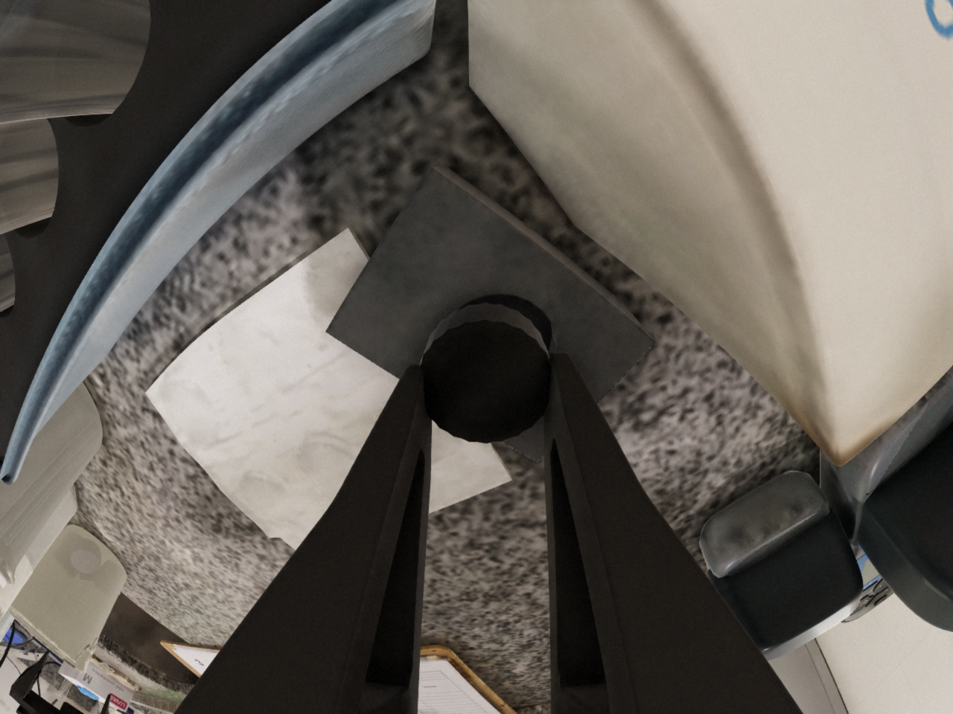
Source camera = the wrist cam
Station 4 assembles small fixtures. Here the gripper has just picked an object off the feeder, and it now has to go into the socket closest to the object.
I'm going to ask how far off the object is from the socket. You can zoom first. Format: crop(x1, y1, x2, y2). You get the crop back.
crop(310, 220, 600, 510)
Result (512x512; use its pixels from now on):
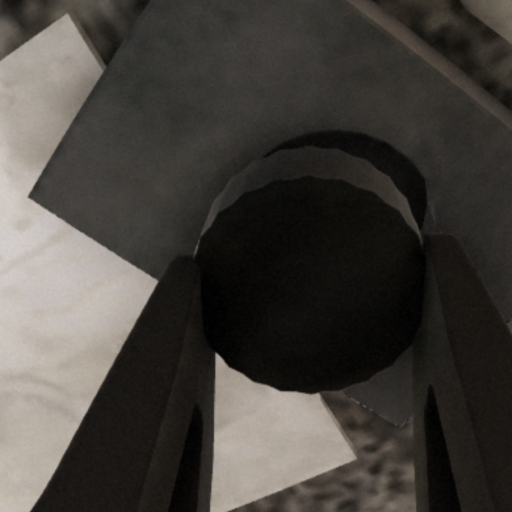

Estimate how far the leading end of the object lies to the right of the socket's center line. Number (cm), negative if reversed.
-0.30

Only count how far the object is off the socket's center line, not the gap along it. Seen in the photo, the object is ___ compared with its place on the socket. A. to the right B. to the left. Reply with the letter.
B

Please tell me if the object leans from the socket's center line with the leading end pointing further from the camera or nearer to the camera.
Further

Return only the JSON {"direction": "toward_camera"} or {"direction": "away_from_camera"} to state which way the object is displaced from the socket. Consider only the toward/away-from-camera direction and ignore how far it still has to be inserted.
{"direction": "toward_camera"}

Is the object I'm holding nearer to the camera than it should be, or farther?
It's nearer than it should be.
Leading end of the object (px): (310, 247)
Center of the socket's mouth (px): (334, 227)
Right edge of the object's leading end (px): (418, 241)
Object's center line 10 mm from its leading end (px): (310, 284)
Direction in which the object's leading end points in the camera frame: [0.02, -0.39, 0.92]
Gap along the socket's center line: 1.09 cm
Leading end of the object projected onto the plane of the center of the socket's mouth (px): (310, 209)
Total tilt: 4°
